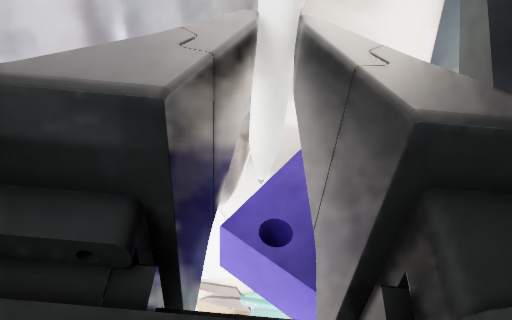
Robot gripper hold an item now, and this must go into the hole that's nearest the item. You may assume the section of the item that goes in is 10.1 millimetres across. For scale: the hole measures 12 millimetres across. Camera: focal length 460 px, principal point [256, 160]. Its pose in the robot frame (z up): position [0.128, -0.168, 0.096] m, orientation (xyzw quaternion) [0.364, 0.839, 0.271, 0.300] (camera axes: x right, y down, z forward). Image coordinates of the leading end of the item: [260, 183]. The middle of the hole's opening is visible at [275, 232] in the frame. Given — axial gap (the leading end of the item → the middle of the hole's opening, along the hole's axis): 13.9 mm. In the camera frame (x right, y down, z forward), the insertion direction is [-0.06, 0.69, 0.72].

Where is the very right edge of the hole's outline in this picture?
[293, 234]

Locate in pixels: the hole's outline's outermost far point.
[277, 218]

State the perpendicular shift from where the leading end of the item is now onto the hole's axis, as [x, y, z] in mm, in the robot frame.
[-4.8, 7.6, 7.7]

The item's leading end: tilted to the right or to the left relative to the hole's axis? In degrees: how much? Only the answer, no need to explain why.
Left, 0.2°

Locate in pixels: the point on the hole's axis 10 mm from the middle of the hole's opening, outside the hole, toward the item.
[278, 215]

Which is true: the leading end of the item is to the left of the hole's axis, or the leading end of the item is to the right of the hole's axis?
Left

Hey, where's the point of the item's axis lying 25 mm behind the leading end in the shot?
[266, 129]

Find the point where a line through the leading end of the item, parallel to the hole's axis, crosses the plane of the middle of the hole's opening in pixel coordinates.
[258, 208]

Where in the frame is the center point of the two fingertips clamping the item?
[281, 27]

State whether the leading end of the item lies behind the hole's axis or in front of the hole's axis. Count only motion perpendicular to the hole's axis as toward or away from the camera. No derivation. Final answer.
Behind

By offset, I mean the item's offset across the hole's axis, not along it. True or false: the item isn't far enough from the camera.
False

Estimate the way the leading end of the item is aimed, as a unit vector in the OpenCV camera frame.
[-0.06, 0.69, 0.72]

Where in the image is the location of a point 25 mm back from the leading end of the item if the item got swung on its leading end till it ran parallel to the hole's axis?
[265, 129]

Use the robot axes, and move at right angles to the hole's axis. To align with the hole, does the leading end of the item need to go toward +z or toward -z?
+z

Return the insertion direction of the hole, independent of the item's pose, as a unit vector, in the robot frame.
[0.85, 0.53, 0.00]

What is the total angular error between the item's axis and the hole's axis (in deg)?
0.2°
